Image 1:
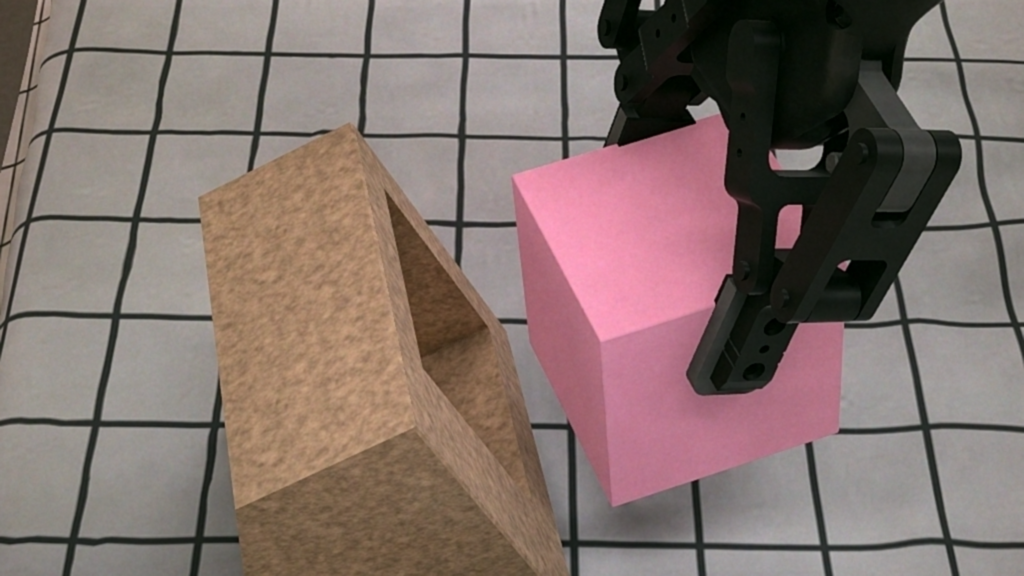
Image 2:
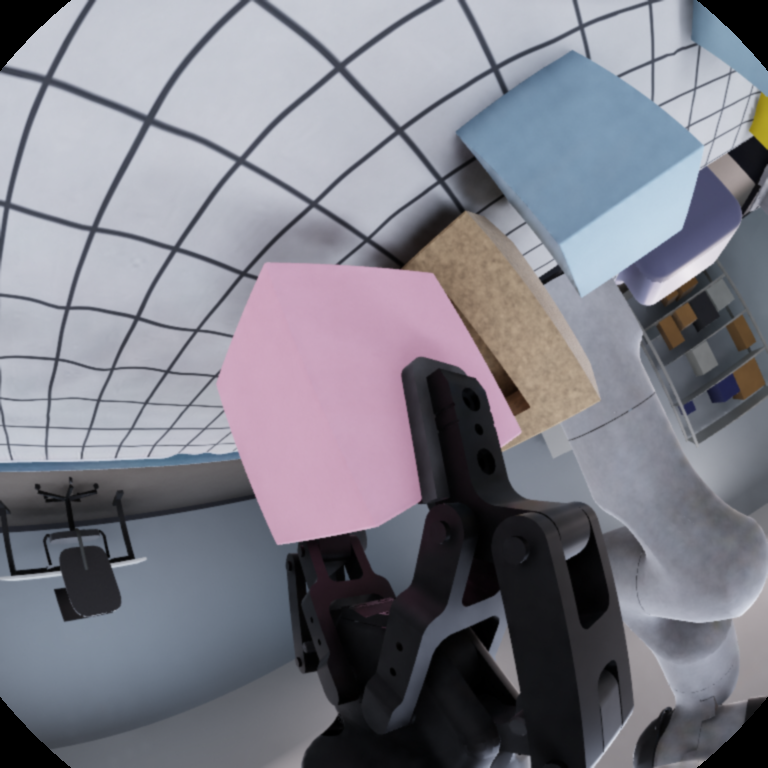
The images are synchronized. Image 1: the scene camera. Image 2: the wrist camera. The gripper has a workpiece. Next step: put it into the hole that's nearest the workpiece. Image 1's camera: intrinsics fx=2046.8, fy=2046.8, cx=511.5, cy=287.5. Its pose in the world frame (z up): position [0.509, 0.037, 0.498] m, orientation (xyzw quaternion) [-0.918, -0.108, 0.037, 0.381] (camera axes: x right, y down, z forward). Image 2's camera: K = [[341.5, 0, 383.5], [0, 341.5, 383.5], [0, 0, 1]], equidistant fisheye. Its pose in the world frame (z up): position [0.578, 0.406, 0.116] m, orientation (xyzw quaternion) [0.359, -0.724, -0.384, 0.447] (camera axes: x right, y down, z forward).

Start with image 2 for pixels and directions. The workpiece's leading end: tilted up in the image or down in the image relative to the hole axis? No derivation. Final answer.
down
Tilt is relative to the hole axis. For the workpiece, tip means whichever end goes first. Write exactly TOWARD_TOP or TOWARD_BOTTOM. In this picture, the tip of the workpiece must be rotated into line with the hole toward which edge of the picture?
TOWARD_TOP
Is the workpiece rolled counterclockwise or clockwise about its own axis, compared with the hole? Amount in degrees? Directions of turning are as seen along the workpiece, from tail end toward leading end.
counterclockwise, 1 deg
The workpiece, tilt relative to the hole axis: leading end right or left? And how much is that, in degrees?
right, 20 deg
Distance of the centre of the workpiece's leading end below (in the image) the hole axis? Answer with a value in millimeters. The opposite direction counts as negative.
-11.1
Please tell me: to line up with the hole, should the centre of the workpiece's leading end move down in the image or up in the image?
down
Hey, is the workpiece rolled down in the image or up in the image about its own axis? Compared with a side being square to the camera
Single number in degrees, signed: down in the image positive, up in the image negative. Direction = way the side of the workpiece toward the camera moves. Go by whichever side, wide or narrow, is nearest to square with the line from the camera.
-15
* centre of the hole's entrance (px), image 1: (458, 346)
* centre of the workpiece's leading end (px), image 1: (561, 341)
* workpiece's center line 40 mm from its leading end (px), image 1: (692, 300)
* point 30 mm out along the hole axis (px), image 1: (552, 302)
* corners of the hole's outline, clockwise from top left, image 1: (383, 187), (488, 327), (533, 504), (422, 368)
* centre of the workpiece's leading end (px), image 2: (418, 389)
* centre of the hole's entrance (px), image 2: (434, 385)
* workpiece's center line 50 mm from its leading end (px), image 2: (320, 416)
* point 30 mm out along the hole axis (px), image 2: (413, 413)
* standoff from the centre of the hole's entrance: 27.5 mm
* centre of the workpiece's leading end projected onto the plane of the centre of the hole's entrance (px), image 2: (437, 366)
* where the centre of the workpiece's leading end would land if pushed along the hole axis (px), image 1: (474, 381)
